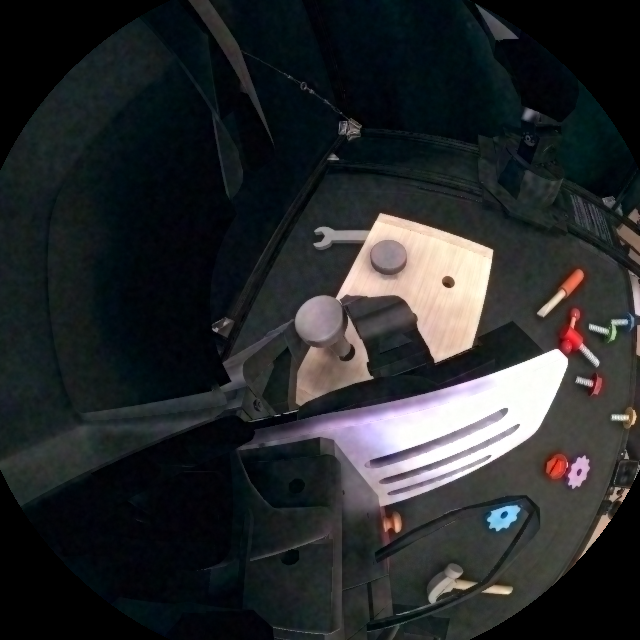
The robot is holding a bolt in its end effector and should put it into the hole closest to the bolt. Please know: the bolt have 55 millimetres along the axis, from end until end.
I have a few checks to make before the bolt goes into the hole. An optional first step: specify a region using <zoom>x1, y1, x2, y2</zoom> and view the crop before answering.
<zoom>300, 310, 400, 410</zoom>
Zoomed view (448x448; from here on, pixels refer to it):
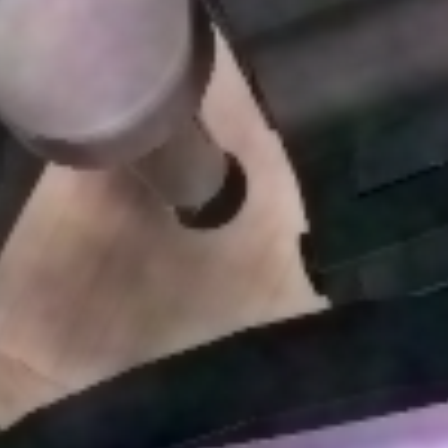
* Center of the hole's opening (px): (204, 187)
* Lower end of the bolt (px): (189, 171)
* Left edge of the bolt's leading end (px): (151, 176)
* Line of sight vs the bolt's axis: 27 degrees
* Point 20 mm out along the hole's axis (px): (185, 161)
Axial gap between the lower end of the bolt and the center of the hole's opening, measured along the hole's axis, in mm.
Can't tell exactly at this size: roughly 0 to 12 mm. A closer look would settle it.
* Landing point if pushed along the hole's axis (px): (191, 175)
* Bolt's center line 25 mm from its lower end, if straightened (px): (162, 136)
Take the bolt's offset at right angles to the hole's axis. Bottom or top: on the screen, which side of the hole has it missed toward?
top
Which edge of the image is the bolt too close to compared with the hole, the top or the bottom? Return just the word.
top
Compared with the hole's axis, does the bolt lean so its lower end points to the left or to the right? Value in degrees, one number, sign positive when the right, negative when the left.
6
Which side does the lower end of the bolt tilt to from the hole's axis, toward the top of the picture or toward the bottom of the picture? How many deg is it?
8 degrees down
